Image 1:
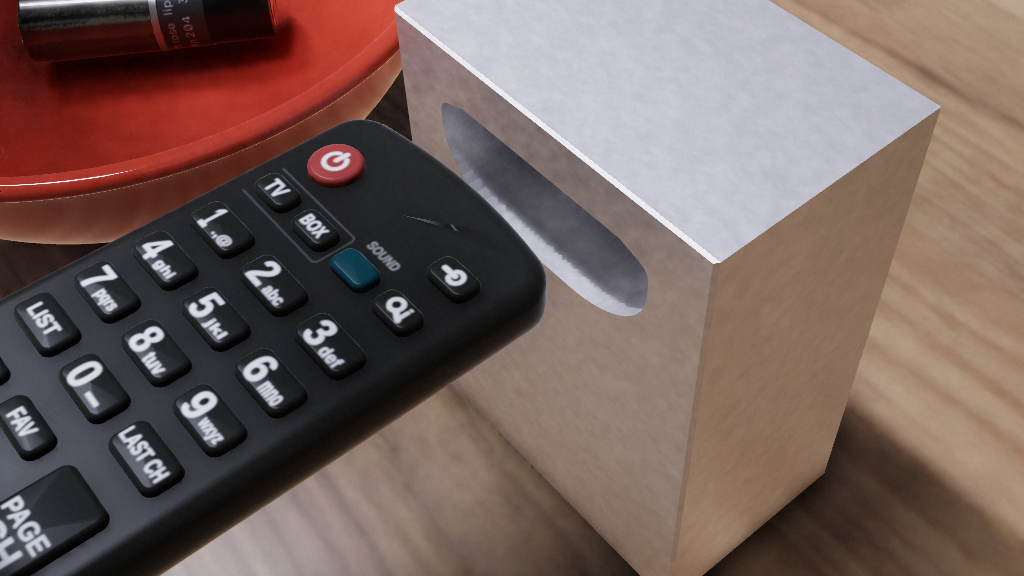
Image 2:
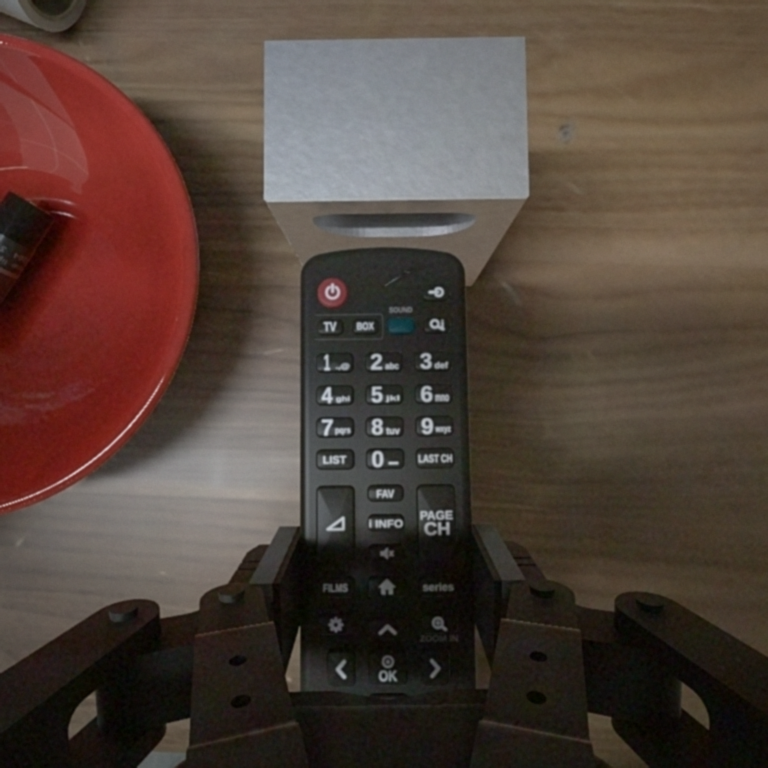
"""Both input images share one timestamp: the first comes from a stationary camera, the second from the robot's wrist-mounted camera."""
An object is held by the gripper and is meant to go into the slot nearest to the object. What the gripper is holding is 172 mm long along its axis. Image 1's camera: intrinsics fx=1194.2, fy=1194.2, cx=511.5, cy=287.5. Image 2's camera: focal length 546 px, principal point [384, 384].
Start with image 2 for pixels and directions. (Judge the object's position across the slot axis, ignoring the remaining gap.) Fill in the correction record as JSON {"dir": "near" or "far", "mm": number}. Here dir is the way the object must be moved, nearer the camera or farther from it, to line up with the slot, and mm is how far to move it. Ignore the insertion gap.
{"dir": "far", "mm": 5.8}
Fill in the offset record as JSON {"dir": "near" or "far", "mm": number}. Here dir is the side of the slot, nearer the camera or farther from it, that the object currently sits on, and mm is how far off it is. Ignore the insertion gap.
{"dir": "near", "mm": 5.8}
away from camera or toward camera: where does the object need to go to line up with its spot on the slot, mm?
away from camera, 5.8 mm
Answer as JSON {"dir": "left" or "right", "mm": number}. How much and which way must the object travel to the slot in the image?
{"dir": "right", "mm": 3.4}
